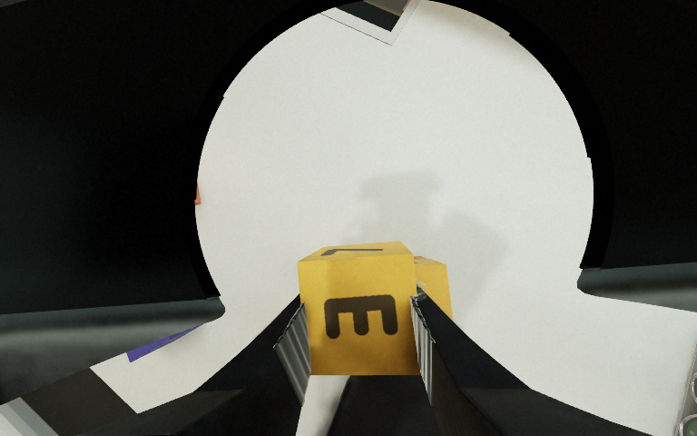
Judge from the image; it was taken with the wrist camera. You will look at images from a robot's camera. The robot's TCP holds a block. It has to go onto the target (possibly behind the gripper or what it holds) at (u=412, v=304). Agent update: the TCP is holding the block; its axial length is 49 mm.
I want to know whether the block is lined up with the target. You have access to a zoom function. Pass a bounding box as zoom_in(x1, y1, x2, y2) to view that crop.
zoom_in(250, 150, 520, 420)
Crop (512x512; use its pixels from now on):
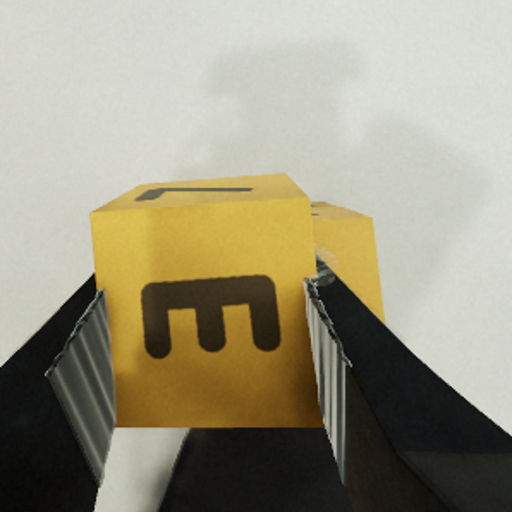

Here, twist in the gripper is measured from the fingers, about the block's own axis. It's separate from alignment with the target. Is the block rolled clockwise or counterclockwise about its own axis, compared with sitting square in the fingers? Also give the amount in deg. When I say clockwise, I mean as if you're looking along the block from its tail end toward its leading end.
1° clockwise

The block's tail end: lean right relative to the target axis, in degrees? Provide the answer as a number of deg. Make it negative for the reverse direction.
0

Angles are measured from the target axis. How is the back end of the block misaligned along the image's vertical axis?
Tilted down

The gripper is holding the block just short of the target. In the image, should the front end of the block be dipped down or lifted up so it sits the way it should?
down

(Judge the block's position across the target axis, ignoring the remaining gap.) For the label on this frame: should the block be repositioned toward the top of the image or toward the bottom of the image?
Bottom
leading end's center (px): (218, 251)
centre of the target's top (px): (307, 293)
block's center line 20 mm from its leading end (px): (214, 271)
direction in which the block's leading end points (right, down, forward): [0.13, 0.00, 0.99]
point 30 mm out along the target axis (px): (323, 324)
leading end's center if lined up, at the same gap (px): (312, 302)
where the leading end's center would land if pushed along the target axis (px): (220, 246)
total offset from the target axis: 33.8 mm
